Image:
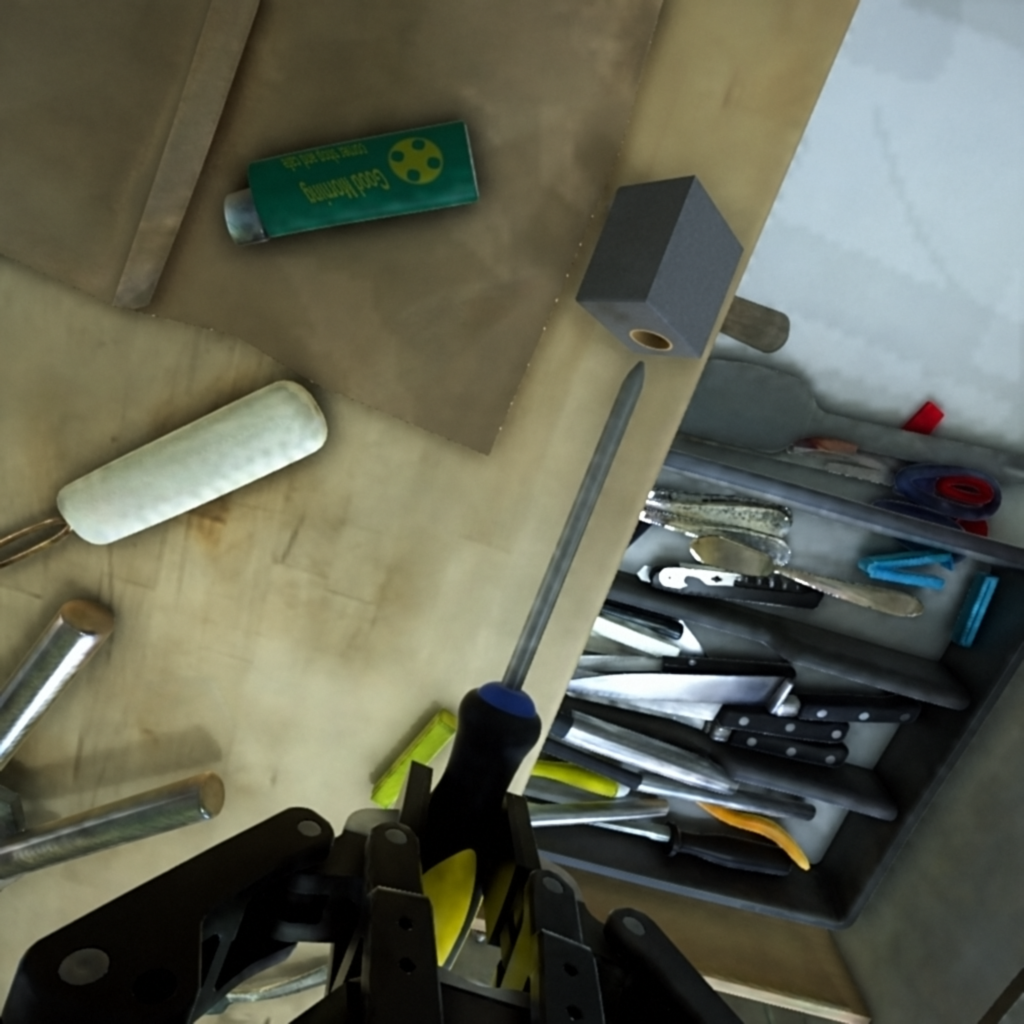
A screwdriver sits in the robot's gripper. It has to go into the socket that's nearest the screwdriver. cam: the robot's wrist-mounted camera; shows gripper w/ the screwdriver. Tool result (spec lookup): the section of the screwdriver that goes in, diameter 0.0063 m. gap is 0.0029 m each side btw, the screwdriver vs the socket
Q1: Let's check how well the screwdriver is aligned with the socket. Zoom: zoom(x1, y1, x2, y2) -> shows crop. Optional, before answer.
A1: zoom(590, 260, 750, 420)
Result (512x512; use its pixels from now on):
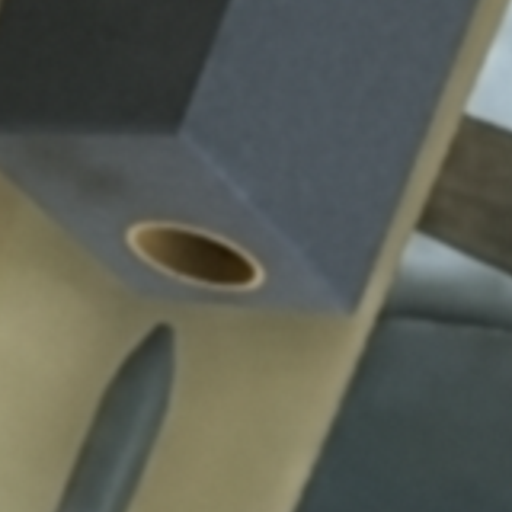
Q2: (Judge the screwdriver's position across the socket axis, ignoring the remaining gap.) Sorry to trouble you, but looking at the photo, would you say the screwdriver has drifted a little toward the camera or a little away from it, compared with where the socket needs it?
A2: toward
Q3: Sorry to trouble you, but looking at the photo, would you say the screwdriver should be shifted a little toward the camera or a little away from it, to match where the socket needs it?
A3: away
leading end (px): (166, 325)
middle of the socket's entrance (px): (194, 256)
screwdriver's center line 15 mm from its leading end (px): (105, 478)
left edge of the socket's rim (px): (134, 235)
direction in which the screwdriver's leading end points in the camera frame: [0.37, -0.93, 0.01]
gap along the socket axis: 10.0 mm
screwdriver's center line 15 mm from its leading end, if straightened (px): (106, 478)
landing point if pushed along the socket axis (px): (207, 223)
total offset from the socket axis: 9.2 mm
